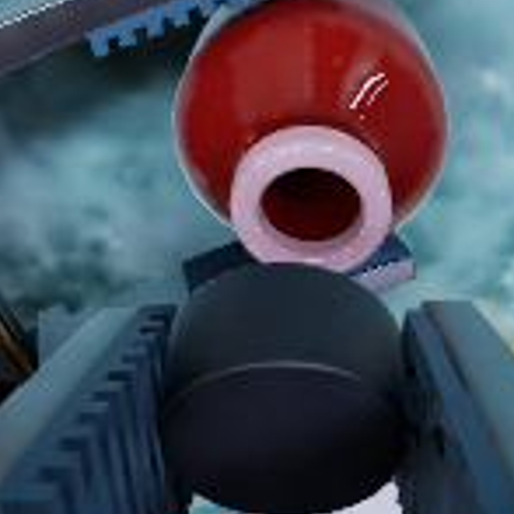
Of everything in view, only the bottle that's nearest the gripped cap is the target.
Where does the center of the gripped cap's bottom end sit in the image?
(285,354)
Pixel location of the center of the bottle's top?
(310,216)
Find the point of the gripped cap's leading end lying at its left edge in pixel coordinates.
(169,352)
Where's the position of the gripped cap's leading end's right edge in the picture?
(401,359)
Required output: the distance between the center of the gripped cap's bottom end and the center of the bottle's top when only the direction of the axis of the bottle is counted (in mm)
24 mm
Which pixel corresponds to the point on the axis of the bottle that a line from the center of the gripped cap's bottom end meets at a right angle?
(308,336)
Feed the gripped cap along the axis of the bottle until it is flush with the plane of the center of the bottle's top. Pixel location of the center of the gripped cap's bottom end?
(291,234)
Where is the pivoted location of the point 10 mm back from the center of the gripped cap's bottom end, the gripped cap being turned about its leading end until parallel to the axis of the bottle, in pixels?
(282,424)
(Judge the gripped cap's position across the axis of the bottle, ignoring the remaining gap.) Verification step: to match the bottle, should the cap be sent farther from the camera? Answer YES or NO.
NO
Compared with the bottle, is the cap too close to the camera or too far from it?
Too far
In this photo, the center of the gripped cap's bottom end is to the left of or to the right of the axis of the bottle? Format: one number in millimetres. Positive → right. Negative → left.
-2
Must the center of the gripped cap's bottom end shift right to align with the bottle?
Yes
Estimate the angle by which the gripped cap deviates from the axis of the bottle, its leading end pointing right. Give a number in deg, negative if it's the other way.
0
